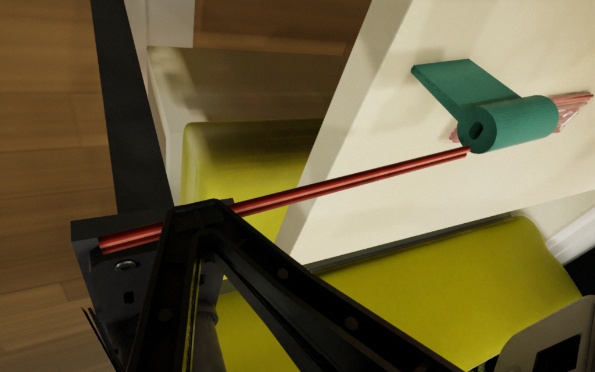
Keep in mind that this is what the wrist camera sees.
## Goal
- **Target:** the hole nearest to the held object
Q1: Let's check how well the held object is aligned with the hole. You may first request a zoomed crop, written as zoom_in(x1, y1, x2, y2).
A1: zoom_in(400, 70, 520, 190)
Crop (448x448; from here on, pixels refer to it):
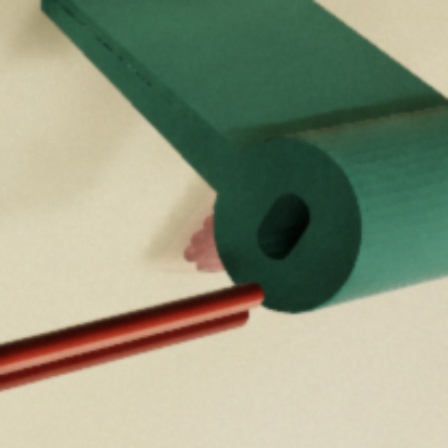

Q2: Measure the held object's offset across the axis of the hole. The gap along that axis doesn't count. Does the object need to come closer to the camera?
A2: No.

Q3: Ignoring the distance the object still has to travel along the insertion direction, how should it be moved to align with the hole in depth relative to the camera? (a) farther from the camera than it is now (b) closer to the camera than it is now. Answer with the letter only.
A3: a

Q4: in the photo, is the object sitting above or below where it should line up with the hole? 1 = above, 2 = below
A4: 2

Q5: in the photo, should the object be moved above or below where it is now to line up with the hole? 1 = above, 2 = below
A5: 1

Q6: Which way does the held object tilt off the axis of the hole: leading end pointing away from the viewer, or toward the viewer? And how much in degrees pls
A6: 4 deg away

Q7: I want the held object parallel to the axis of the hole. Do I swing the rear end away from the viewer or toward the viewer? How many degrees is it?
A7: 4 deg away

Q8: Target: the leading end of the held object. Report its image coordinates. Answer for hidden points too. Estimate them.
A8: (244, 304)

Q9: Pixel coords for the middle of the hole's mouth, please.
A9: (282, 226)

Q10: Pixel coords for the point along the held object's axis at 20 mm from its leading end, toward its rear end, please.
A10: (109, 339)

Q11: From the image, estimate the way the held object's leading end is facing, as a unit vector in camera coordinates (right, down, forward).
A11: [0.88, -0.22, 0.42]

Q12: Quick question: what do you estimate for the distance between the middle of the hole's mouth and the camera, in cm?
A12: 16.4 cm

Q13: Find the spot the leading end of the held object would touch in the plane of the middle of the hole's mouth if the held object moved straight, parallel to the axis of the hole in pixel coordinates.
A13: (314, 287)
